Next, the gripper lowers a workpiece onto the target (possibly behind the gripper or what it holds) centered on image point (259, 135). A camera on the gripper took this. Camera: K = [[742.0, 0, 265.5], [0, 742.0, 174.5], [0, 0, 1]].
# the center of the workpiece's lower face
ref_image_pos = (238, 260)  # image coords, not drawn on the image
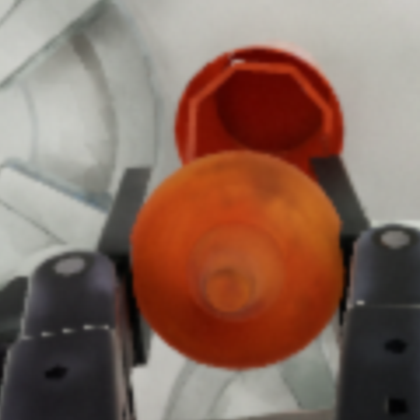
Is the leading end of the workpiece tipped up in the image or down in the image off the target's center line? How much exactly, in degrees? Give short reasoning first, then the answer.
Leading end at (238, 260)
20 mm back along its center line: (238, 279)
If it were straight, that would be at (237, 304)
The difference has a component of 24.0 px up in the image
At about 7.04 px/mm, that's 24.0 / 7.04 = 3.4 mm
Its back end leans asin(3.4 / 20) = 10° that way, so its leading end points down in the image
So: down, 10°

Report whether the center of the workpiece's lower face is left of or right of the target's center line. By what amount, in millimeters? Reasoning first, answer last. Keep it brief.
Leading end at (238, 260), target at (259, 135)
Gap along the axis ≈ 26.9 mm
Pushed straight on, it lands at (239, 219)
Its miss has a component of 20.5 px left
Scale that way ≈ 5.11 px/mm
Offset = 20.5 / 5.11 = 4.0 mm
So: left, 4.0 mm

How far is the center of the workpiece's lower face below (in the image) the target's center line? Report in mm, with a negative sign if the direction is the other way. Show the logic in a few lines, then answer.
Leading end at (238, 260), target at (259, 135)
Gap along the axis ≈ 26.9 mm
Pushed straight on, it lands at (239, 219)
Its miss has a component of 83.4 px down in the image
Scale that way ≈ 5.02 px/mm
Offset = 83.4 / 5.02 = 16.6 mm
So: 16.6

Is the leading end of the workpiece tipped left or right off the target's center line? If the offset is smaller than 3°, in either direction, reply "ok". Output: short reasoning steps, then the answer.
Leading end at (238, 260)
20 mm back along its center line: (238, 279)
If it were straight, that would be at (237, 304)
The difference has a component of 1.4 px right
At about 7.39 px/mm, that's 1.4 / 7.39 = 0.2 mm
Its back end leans asin(0.2 / 20) = 1° that way, so its leading end points left
So: ok
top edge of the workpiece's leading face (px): (237, 151)
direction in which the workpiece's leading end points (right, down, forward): [-0.04, -0.02, 1.00]
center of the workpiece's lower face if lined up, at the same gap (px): (262, 158)
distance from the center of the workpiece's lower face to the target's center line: 17.1 mm
